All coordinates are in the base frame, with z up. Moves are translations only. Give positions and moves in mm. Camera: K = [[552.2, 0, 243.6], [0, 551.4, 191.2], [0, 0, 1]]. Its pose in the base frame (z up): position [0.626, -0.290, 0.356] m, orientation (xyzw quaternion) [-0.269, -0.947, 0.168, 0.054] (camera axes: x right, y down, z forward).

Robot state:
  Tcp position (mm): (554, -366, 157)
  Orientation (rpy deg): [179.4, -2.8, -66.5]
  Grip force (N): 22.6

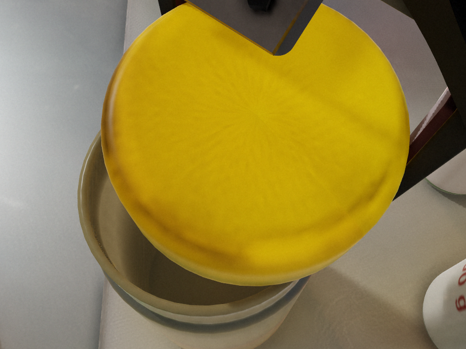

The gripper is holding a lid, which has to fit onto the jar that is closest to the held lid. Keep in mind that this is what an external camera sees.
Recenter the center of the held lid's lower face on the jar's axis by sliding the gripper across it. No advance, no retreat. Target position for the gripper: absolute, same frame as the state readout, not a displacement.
(574, -365, 157)
